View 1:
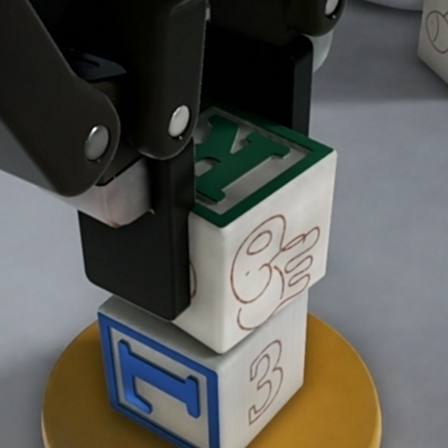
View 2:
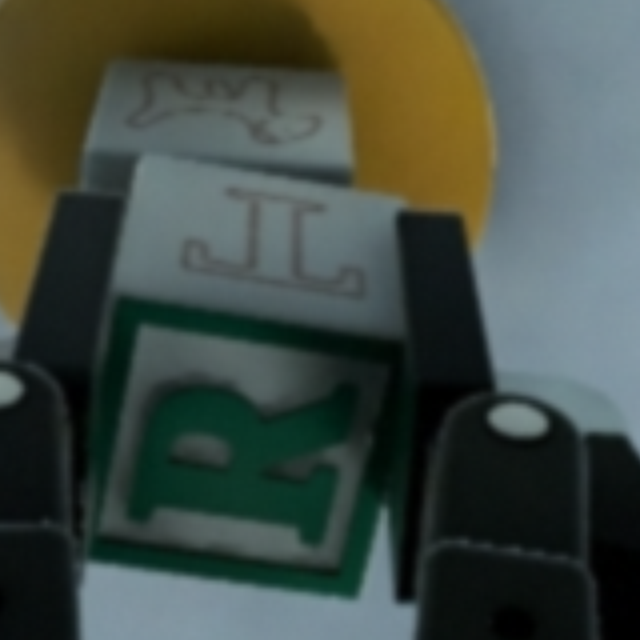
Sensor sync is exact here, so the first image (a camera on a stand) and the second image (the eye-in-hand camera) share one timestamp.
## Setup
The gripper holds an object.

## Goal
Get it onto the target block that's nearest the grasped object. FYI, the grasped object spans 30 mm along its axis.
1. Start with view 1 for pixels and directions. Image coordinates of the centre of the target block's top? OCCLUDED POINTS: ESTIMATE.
[201, 294]

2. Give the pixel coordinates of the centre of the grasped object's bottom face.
[216, 280]

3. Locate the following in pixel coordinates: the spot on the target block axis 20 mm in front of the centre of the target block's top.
[197, 214]

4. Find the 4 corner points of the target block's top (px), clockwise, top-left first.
[93, 307], [185, 227], [311, 280], [219, 372]

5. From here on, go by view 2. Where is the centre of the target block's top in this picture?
[210, 284]

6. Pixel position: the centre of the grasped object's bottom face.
[250, 292]

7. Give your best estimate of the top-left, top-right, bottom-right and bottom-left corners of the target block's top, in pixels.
[80, 151], [357, 167], [334, 410], [68, 397]

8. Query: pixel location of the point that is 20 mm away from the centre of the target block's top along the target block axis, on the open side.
[202, 379]

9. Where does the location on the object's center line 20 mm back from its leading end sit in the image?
[245, 392]

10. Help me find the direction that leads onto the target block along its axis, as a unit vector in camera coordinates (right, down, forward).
[-0.06, -0.25, 0.97]

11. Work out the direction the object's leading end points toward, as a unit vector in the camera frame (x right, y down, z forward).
[-0.06, -0.28, 0.96]

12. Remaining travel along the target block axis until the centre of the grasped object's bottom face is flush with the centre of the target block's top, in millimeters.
0.6 mm

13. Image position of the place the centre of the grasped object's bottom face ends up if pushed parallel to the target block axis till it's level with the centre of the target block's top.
[250, 289]

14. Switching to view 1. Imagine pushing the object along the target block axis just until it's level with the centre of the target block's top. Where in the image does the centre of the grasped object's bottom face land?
[216, 282]

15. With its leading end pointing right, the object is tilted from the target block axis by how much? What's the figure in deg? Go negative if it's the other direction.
-1

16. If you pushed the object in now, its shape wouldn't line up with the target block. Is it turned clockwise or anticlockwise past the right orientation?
It's turned clockwise past it.

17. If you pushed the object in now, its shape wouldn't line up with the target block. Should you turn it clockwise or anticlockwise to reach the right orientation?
Turn it anticlockwise.

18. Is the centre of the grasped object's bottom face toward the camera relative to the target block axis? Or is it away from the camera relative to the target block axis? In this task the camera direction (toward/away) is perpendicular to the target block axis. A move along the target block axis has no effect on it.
Away

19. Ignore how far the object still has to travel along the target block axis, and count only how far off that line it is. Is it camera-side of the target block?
No.

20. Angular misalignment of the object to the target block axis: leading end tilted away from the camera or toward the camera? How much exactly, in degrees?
1° away

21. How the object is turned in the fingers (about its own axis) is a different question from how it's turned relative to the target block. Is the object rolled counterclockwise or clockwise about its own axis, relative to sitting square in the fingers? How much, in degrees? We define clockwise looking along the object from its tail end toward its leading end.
7° clockwise

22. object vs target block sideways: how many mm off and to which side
3.0 mm, right

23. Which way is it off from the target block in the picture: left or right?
Right
